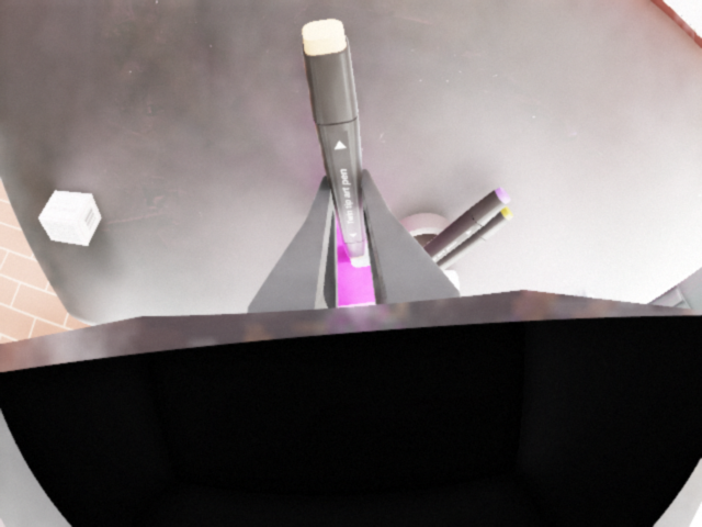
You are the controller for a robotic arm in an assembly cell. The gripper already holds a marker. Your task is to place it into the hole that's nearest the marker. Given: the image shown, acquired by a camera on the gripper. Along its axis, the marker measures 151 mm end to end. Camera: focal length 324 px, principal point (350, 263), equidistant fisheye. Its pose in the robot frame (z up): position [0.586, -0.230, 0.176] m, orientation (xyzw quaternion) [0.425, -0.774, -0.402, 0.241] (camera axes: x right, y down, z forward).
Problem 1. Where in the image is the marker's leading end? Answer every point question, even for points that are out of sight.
(355, 251)
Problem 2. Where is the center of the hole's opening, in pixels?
(363, 254)
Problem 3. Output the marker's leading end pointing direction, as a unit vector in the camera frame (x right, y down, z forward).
[0.07, 0.34, 0.94]
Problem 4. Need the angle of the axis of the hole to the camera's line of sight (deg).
36
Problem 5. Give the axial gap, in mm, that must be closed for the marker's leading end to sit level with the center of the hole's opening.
2.5 mm
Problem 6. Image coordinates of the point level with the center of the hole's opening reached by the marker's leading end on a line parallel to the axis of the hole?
(356, 253)
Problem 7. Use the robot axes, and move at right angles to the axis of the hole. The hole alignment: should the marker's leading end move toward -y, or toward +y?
-y
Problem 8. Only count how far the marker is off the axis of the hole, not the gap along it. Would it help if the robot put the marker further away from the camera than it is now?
No
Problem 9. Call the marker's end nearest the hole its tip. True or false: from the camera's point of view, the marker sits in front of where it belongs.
False
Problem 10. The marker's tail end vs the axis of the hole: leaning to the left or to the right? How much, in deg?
3° right
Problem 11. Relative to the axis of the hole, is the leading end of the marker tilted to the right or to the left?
Left
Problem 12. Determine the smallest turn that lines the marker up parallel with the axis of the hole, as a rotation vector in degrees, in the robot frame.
[5, 13, 6]
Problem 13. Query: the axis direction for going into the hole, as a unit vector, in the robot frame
[-0.93, 0.37, 0.00]
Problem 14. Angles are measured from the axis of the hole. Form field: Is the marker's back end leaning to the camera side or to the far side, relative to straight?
The back end leans 15° to the camera side.
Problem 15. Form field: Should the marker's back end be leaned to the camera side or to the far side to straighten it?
The back end should be leaned 15° to the far side.
